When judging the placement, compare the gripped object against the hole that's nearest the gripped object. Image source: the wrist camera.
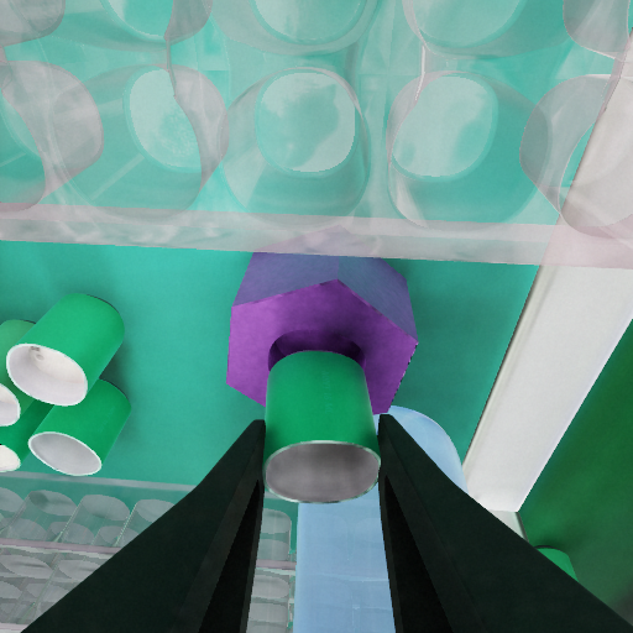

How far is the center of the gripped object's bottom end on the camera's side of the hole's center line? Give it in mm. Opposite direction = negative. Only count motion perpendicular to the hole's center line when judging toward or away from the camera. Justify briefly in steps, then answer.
Leading end at [315, 374], hole at [316, 365]
Gap along the axis ≈ 2.7 mm
Pushed straight in, it lands at [316, 369]
Its miss has a component of 3.6 px away from the camera
Scale that way ≈ 2.23 px/mm
Offset = 3.6 / 2.23 = 1.6 mm
So: -1.6
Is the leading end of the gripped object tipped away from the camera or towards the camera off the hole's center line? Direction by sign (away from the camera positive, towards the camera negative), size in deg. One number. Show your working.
Leading end at [315, 374]
30 mm back along its center line: [321, 456]
If it were straight, that would be at [307, 455]
The difference has a component of 0.4 px away from the camera
At about 2.27 px/mm, that's 0.4 / 2.27 = 0.2 mm
Its tail end leans asin(0.2 / 30) = 0° that way
So: 0
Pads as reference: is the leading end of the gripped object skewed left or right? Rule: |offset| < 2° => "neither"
Left
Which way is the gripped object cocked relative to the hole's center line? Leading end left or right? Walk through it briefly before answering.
Leading end at [315, 374]
30 mm back along its center line: [321, 456]
If it were straight, that would be at [307, 455]
The difference has a component of 13.7 px right
At about 3.78 px/mm, that's 13.7 / 3.78 = 3.6 mm
Its tail end leans asin(3.6 / 30) = 7° that way, so its leading end points left
So: Left
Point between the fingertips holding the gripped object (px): [321, 435]
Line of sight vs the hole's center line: 43°
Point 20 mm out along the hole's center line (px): [311, 413]
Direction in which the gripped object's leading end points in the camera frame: [-0.05, -0.61, 0.79]
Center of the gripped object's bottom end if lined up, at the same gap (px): [315, 371]
